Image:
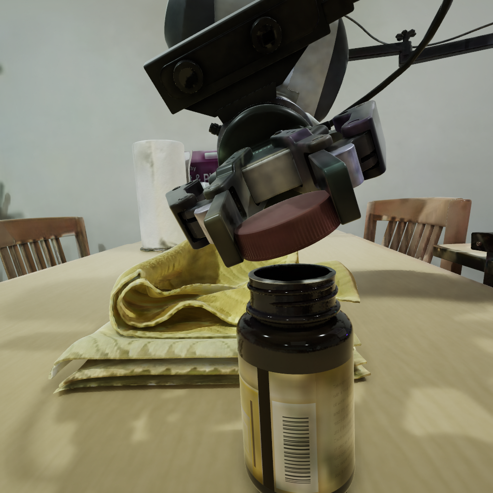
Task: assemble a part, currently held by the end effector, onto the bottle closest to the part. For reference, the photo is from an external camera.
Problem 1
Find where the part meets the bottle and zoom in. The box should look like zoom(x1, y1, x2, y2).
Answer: zoom(200, 150, 380, 330)
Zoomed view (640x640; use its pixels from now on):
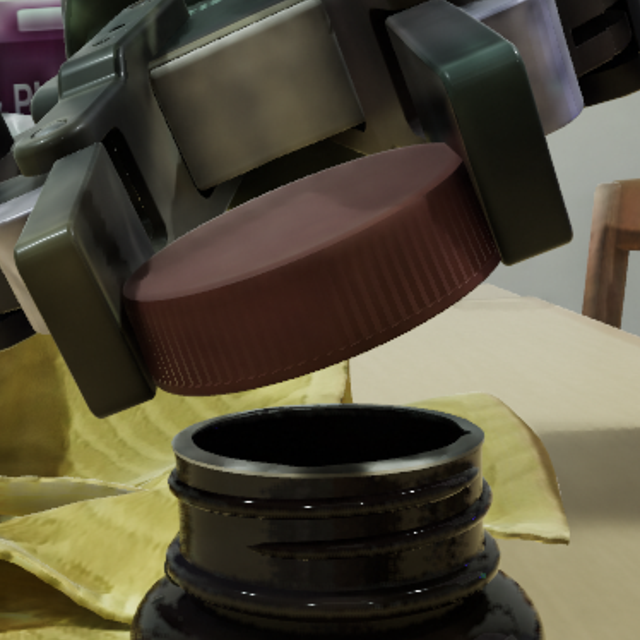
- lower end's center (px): [323, 305]
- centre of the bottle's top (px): [325, 432]
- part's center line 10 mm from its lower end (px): [289, 223]
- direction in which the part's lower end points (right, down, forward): [0.40, 0.88, 0.25]
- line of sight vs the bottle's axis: 78°
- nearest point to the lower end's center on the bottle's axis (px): [320, 305]
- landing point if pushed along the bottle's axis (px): [327, 432]

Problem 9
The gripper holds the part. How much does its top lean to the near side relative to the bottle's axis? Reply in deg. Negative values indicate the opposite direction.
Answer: 11

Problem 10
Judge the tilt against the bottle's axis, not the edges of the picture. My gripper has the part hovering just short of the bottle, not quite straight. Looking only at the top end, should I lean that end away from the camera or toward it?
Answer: Away from the camera.

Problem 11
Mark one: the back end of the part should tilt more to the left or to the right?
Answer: right

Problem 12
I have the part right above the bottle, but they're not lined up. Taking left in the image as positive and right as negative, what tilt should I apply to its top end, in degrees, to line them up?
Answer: -19°

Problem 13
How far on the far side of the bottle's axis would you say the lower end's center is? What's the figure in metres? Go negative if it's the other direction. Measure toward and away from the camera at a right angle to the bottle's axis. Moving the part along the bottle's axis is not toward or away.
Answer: 0.0001

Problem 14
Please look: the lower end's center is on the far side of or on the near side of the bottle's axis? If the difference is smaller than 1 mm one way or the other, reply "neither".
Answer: neither

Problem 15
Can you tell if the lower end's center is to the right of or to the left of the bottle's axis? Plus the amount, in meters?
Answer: 0.0003 m right
